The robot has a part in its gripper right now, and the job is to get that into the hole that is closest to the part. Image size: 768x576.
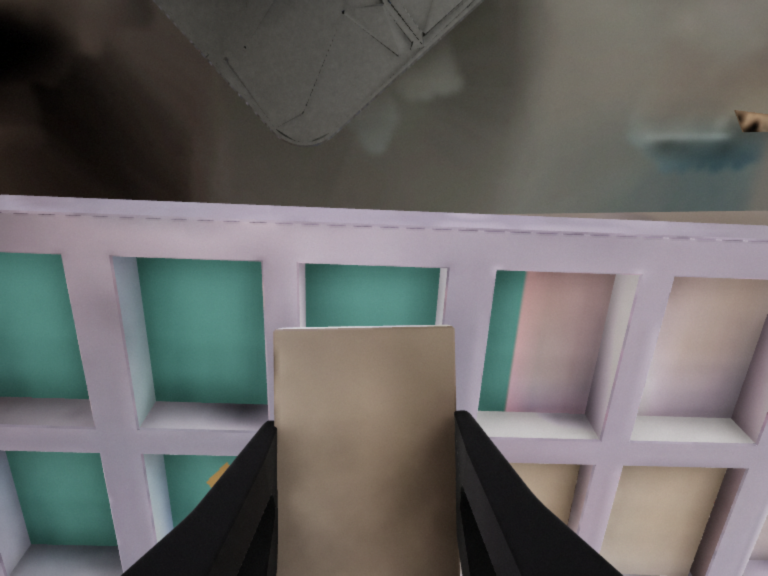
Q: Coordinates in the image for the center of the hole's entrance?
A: [369, 355]
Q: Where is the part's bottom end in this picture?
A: [367, 444]
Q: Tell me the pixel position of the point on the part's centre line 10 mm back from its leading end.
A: [366, 456]
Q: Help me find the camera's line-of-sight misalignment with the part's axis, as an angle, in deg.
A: 14 degrees
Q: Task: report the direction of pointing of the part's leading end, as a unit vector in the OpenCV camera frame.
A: [-0.01, 0.04, 1.00]
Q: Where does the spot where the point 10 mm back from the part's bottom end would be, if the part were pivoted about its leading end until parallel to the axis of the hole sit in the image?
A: [366, 475]
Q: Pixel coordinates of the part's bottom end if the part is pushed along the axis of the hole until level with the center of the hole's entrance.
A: [369, 352]
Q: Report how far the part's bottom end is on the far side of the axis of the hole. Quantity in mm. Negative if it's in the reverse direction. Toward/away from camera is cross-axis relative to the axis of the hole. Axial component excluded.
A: -1.2
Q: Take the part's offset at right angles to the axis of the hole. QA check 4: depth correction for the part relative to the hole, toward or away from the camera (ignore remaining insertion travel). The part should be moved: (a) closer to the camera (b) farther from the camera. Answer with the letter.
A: b
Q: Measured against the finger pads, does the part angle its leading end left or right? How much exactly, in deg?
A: 0 degrees
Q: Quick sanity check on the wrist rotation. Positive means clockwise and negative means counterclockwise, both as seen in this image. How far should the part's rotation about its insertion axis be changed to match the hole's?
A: 3°
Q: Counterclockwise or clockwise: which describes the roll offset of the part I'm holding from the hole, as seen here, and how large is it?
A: Counterclockwise, 3°.
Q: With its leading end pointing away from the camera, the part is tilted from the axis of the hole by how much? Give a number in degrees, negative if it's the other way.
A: +25
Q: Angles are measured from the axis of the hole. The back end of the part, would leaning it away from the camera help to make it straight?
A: Yes
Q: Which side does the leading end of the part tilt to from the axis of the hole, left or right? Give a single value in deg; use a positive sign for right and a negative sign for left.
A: +1
